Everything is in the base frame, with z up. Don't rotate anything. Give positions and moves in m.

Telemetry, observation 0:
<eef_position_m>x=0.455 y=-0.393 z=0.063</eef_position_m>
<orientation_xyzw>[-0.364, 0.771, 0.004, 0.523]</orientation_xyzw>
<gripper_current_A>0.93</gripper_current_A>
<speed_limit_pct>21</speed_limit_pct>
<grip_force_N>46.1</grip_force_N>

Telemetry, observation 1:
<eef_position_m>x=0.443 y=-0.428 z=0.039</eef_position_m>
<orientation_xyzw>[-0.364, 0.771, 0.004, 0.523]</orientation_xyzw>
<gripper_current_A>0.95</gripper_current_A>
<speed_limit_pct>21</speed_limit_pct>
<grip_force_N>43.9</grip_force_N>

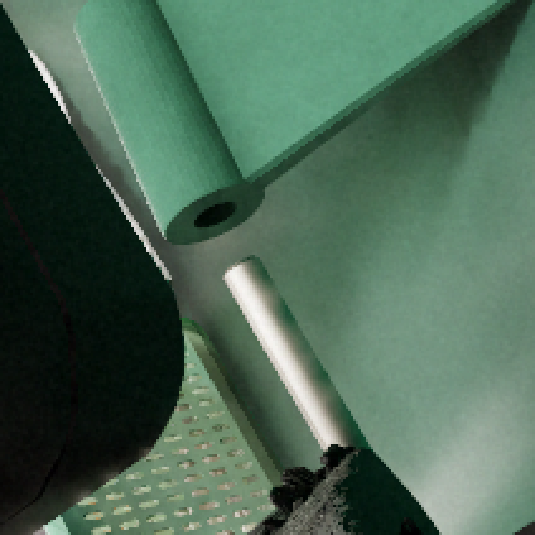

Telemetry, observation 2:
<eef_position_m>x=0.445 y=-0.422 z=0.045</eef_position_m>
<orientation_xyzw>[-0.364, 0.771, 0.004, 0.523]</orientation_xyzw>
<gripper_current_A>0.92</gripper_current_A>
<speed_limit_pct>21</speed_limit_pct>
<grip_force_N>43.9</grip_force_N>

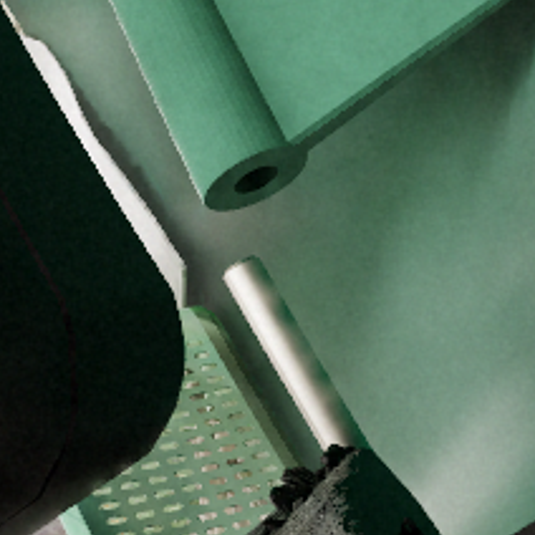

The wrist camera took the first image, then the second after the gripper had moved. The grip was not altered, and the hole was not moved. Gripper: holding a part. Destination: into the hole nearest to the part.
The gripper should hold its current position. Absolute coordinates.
x=0.445 y=-0.422 z=0.045
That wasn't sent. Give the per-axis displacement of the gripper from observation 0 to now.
x=-0.010 y=-0.029 z=-0.018
